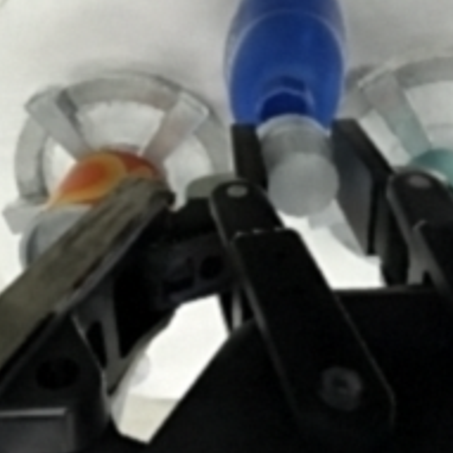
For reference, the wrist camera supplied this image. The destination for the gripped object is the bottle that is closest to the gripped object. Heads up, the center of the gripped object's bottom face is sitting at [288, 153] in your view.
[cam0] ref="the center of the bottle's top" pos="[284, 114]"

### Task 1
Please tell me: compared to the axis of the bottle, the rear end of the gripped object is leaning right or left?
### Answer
right

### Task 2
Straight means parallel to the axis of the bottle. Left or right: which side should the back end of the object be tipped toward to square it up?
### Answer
Left

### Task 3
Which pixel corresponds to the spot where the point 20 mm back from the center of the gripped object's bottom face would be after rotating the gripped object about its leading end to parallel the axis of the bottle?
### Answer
[289, 187]

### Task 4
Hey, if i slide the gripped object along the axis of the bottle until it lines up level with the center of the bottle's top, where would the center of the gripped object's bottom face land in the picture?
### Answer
[288, 119]

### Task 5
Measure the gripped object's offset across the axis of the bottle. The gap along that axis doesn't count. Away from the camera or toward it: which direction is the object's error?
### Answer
Away from the camera.

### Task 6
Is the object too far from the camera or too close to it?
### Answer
Too far from the camera, by 1.8 mm.
